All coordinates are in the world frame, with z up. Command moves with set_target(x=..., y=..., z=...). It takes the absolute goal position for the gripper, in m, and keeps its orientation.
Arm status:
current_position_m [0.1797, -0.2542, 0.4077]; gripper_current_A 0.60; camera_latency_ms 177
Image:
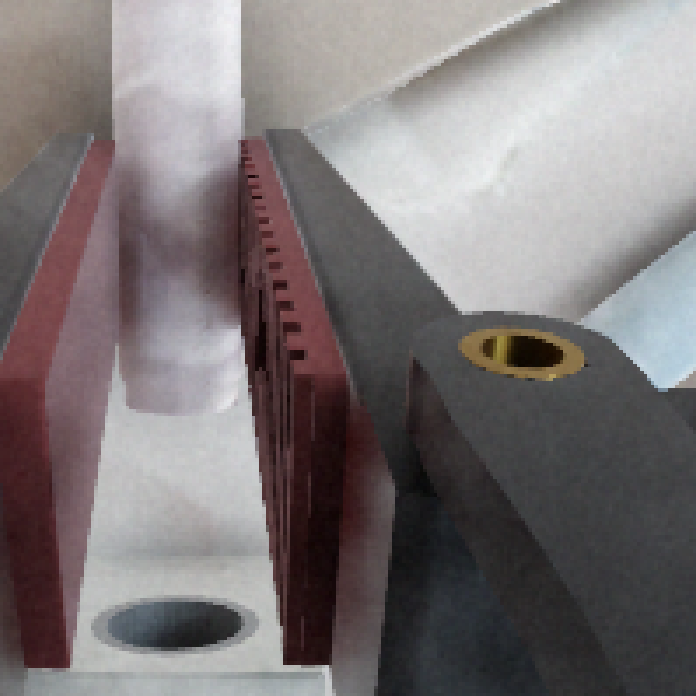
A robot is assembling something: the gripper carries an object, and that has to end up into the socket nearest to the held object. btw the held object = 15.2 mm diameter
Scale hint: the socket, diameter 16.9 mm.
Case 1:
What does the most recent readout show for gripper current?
0.60 A

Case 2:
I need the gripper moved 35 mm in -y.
set_target(x=0.1797, y=-0.2892, z=0.4077)
